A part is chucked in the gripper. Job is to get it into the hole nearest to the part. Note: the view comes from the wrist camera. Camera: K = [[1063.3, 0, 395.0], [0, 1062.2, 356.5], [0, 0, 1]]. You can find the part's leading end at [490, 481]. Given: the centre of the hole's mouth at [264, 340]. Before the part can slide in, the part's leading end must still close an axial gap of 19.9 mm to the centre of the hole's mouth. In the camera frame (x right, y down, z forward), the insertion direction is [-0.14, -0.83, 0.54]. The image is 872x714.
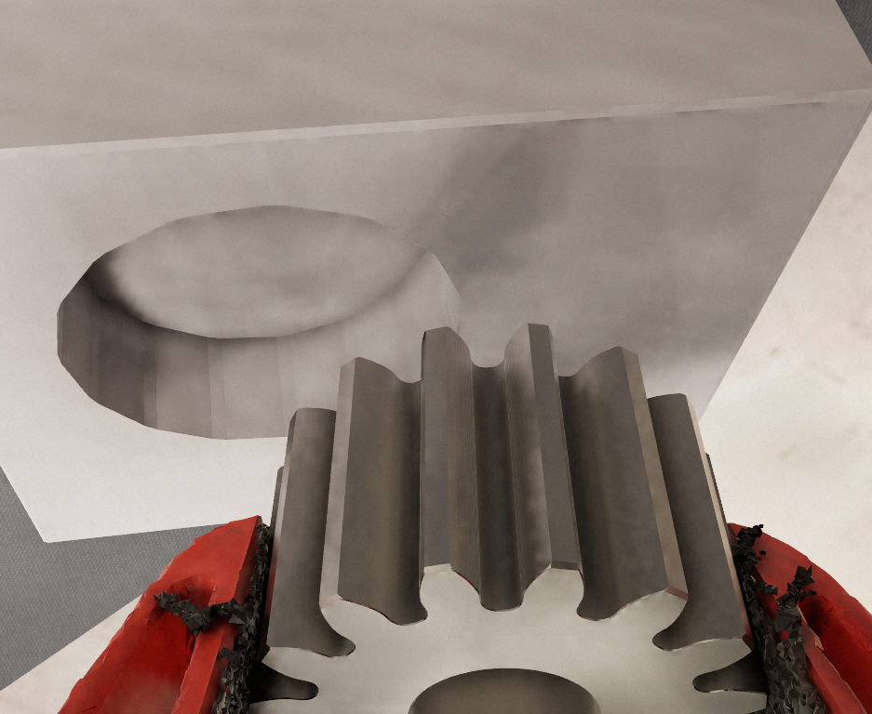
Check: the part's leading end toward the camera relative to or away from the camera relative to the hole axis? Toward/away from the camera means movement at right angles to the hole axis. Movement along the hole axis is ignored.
Away

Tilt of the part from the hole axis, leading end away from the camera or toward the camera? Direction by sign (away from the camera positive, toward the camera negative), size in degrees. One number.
14.8

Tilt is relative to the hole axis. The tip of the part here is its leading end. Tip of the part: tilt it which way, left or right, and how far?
8.3° to the left
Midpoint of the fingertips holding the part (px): [490, 610]
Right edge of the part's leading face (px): [707, 472]
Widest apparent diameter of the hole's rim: 406 px
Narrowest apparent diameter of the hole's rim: 231 px
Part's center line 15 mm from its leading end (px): [497, 610]
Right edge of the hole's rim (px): [461, 311]
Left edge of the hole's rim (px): [64, 369]
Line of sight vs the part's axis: 49.3 degrees
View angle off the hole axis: 55.3 degrees
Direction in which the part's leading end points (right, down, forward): [0.02, -0.68, 0.74]
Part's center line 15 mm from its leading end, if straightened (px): [521, 627]
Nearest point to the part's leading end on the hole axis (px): [278, 507]
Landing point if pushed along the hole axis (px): [456, 318]
